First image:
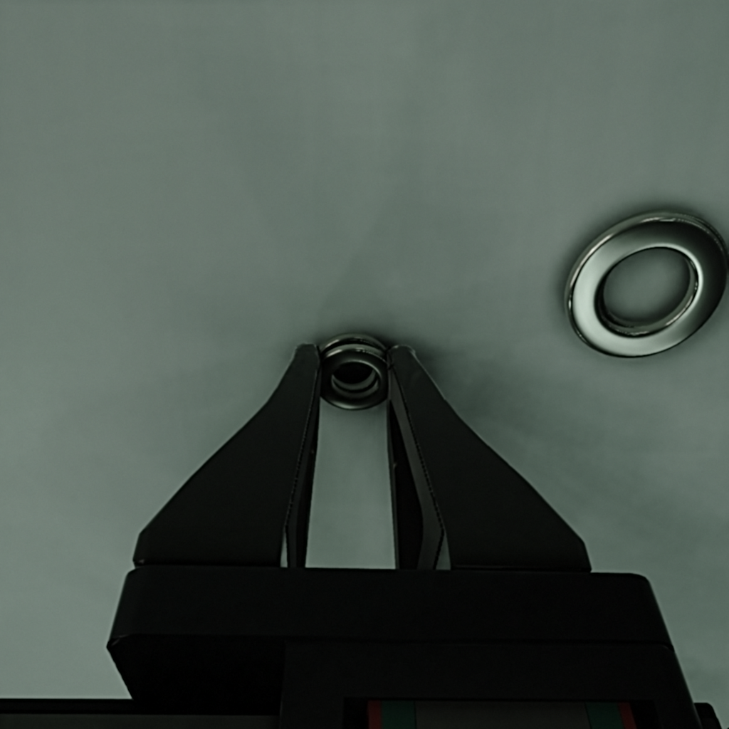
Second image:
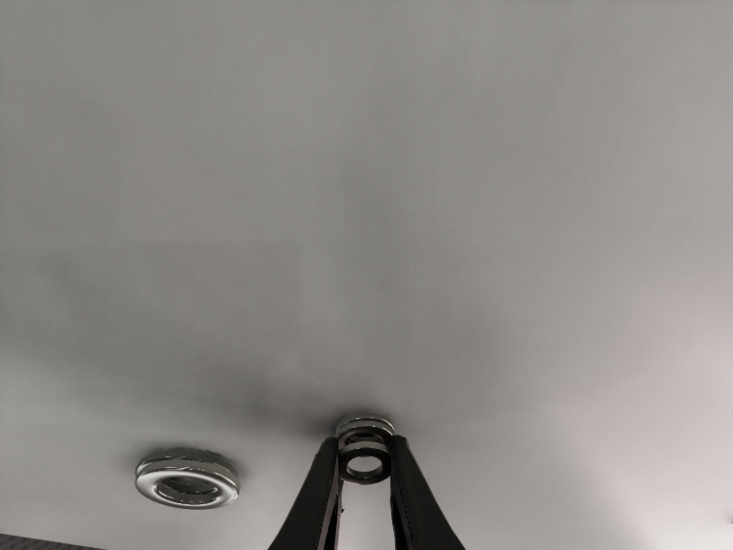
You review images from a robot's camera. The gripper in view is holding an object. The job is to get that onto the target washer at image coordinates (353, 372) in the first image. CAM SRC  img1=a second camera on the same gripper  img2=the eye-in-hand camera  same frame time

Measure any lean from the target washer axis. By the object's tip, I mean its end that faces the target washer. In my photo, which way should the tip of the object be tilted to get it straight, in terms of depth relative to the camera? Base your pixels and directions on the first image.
Away from the camera
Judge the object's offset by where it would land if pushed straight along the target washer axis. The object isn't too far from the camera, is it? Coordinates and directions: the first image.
No, it isn't.
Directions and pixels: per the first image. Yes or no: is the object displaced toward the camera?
Yes
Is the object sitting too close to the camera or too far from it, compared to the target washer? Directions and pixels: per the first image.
Too close
